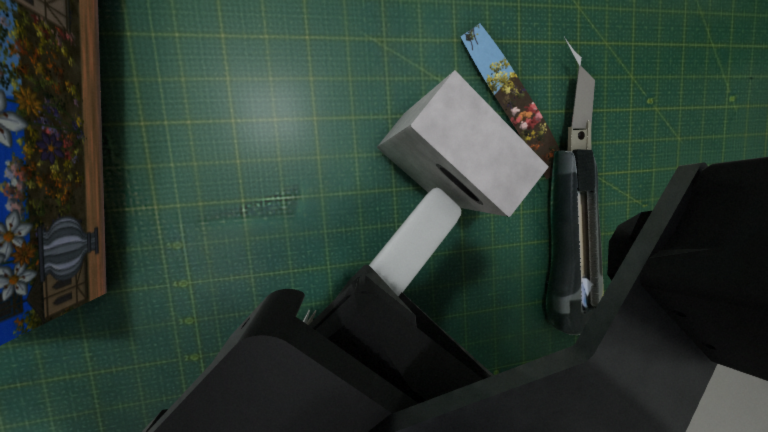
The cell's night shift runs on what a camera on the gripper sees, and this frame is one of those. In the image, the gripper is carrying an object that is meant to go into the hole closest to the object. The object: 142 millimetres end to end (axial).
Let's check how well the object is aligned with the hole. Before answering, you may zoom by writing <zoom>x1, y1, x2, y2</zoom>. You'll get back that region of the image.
<zoom>350, 150, 540, 340</zoom>
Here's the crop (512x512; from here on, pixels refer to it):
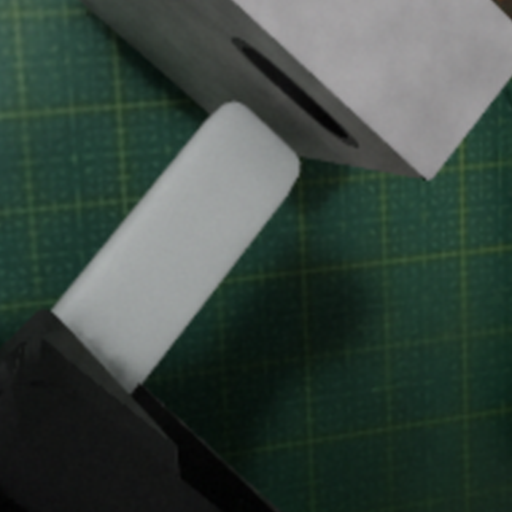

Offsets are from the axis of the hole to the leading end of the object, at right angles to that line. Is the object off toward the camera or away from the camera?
away from the camera

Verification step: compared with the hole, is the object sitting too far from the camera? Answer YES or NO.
YES

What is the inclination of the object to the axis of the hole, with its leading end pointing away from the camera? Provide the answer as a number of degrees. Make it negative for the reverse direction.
4

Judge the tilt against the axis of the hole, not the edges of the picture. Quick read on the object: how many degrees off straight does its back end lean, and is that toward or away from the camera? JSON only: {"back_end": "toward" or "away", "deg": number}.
{"back_end": "toward", "deg": 4}

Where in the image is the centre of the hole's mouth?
(295, 93)

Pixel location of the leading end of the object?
(270, 129)

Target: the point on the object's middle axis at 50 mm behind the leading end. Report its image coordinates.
(117, 320)

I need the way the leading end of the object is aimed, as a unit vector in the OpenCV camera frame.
[0.63, -0.77, 0.12]

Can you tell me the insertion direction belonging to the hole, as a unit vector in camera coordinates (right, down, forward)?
[0.62, -0.78, 0.04]

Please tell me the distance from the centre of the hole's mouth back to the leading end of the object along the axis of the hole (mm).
5 mm

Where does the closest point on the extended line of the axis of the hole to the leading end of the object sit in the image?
(279, 113)

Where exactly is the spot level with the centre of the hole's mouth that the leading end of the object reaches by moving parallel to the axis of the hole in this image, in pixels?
(284, 111)

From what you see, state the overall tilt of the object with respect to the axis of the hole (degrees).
4°
